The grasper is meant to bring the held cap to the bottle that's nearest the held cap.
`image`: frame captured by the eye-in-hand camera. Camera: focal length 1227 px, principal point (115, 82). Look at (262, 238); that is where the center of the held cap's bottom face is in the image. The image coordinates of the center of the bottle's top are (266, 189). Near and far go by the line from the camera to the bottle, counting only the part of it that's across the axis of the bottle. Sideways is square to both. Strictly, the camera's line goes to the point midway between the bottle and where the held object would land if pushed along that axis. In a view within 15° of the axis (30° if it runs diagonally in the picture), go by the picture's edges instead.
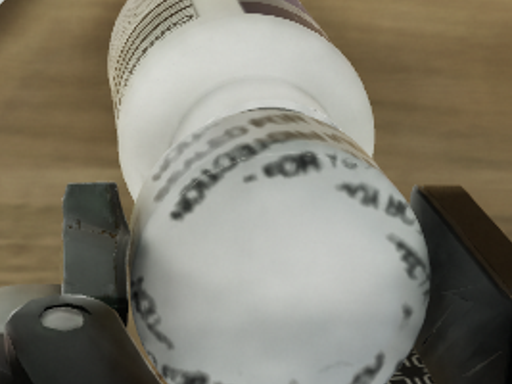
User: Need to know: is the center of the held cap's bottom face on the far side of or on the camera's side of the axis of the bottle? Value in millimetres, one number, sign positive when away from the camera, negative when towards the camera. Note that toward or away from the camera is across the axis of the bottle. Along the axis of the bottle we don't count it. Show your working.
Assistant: Leading end at (262, 238), bottle at (266, 189)
Gap along the axis ≈ 29.5 mm
Pushed straight on, it lands at (233, 163)
Its miss has a component of 35.8 px towards the camera
Scale that way ≈ 5.71 px/mm
Offset = 35.8 / 5.71 = 6.3 mm
=> -6.3
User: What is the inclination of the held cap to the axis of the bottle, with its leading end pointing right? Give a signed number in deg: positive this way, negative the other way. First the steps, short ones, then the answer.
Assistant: Leading end at (262, 238)
10 mm back along its center line: (276, 268)
If it were straight, that would be at (275, 270)
The difference has a component of 1.8 px right
At about 7.65 px/mm, that's 1.8 / 7.65 = 0.2 mm
Its back end leans asin(0.2 / 10) = 1° that way, so its leading end points left
=> -1
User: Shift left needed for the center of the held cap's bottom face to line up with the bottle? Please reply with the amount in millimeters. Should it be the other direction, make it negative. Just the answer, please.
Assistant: -3.3
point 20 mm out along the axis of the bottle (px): (288, 239)
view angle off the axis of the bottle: 24°
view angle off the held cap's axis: 25°
